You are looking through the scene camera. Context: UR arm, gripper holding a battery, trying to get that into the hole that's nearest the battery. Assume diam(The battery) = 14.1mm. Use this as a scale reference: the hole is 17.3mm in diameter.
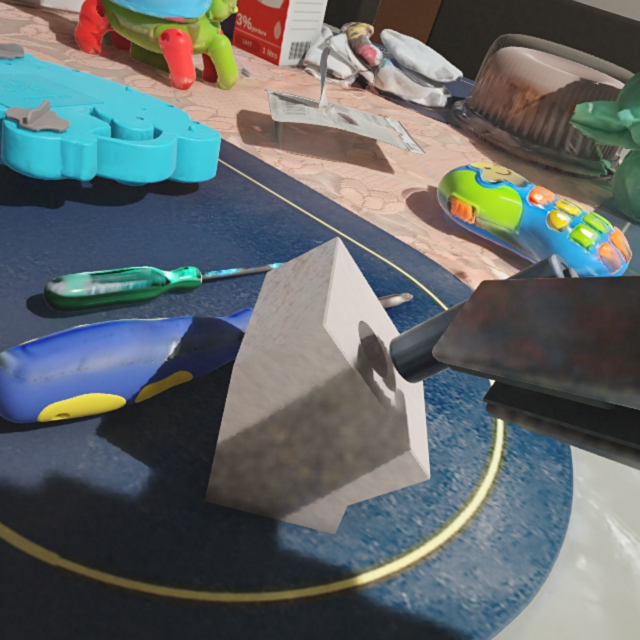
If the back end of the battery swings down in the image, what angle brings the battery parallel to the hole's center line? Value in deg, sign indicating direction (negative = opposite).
4
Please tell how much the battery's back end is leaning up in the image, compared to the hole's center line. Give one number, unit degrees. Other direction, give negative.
4
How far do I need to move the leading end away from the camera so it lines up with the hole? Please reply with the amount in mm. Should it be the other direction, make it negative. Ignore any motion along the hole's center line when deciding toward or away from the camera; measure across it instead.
-1.3
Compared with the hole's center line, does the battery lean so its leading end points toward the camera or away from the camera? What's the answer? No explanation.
Away
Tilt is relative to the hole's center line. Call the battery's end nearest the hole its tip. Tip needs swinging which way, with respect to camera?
Toward the camera.
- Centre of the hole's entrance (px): [373, 349]
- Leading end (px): [403, 361]
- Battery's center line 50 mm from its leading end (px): [574, 276]
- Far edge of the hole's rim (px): [381, 346]
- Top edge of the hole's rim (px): [361, 320]
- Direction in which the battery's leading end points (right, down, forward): [-0.71, 0.43, 0.56]
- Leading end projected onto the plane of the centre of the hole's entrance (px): [383, 369]
